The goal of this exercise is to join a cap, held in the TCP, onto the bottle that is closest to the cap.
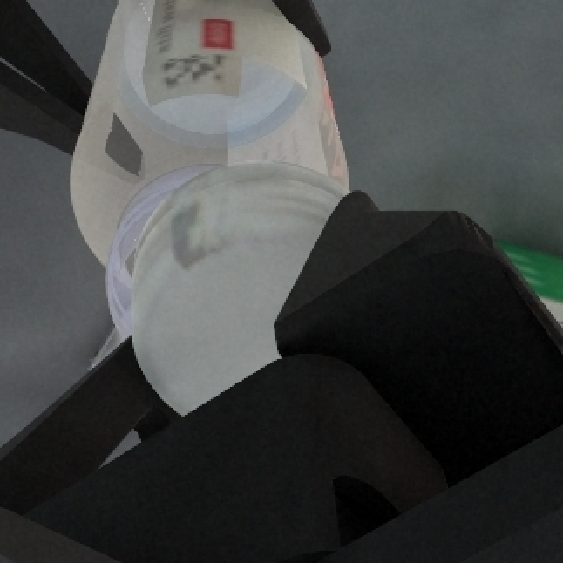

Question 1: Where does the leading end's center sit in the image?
(260, 269)
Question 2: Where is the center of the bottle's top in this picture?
(208, 299)
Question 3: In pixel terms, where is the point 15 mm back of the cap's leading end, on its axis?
(262, 320)
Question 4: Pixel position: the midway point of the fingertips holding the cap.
(265, 293)
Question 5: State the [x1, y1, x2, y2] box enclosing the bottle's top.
[109, 212, 306, 380]
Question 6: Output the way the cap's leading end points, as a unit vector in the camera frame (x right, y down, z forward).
[-0.02, -0.41, 0.91]
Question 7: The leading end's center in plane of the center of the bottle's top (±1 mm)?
No
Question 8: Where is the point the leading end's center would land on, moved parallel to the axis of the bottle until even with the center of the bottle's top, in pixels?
(259, 256)
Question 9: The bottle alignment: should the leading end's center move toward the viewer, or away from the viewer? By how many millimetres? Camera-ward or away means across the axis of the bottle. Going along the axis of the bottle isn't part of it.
Away, 8.4 mm
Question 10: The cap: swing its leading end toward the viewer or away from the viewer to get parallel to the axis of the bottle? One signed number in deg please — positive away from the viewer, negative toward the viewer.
0
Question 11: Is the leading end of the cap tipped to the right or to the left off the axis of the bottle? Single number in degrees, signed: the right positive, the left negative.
0
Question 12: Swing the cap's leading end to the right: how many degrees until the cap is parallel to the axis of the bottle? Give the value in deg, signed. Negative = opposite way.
0
